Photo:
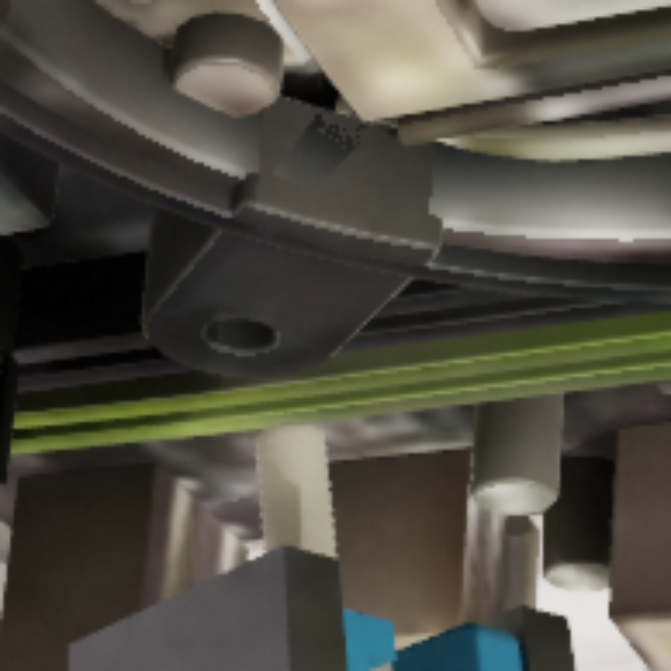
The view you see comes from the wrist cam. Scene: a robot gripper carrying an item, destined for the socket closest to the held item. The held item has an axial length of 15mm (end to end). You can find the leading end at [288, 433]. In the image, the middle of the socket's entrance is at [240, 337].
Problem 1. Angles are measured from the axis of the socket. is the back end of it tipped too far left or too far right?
right

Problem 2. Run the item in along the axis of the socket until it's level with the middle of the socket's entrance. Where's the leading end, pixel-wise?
[301, 268]

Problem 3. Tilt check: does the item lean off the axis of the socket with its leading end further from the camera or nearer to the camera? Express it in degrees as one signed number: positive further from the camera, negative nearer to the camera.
0.2

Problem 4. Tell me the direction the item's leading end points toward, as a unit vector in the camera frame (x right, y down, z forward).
[-0.06, -0.94, 0.35]

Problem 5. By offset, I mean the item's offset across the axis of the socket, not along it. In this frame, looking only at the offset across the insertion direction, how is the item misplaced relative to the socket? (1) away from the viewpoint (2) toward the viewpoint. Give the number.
2

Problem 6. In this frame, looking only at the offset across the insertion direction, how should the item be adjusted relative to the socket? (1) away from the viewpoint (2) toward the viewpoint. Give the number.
1

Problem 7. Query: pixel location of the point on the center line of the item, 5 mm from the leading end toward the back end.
[296, 518]
